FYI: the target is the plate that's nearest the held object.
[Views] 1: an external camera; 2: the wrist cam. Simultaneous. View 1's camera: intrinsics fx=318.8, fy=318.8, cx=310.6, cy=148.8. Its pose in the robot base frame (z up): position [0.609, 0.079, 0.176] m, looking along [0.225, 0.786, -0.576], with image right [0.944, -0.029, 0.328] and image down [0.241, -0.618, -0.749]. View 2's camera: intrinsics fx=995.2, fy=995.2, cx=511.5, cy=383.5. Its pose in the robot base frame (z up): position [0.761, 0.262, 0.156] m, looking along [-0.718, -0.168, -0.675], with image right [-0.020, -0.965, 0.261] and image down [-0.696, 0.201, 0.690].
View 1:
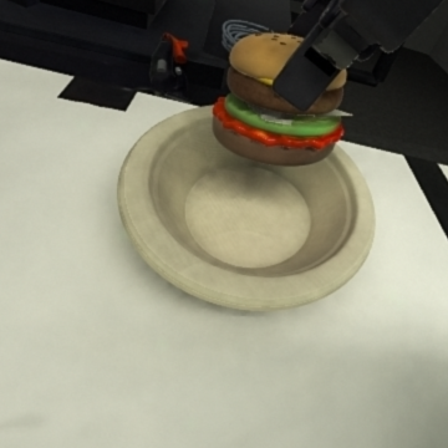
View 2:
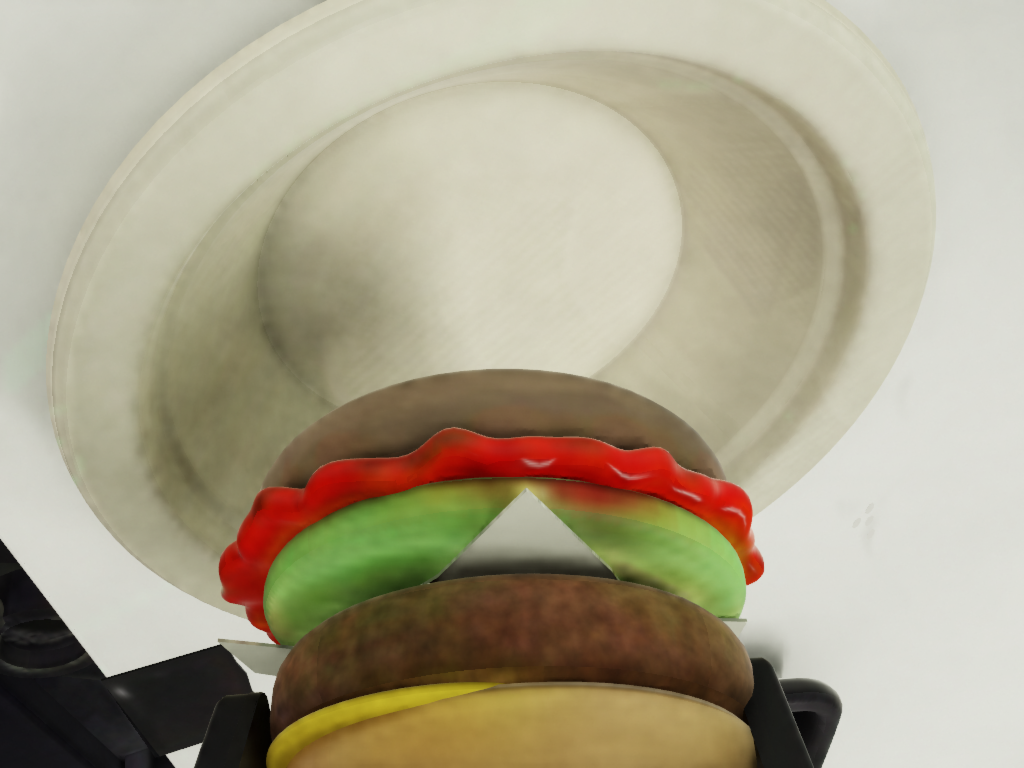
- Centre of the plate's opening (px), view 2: [537, 389]
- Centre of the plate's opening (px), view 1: [263, 178]
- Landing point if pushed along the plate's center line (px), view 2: [463, 403]
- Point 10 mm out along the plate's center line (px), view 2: [552, 428]
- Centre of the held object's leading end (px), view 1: [274, 140]
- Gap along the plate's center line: 21.2 mm
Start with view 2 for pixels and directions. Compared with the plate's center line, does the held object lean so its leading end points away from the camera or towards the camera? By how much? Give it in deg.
Towards, 4°
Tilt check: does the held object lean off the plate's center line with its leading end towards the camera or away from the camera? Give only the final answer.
Towards
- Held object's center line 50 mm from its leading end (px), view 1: [286, 60]
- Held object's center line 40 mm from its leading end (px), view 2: [501, 739]
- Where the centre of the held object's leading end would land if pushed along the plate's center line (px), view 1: [265, 164]
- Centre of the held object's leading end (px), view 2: [493, 493]
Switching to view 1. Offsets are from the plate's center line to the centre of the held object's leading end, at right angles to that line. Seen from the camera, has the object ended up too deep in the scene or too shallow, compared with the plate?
Too deep
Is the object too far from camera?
Yes
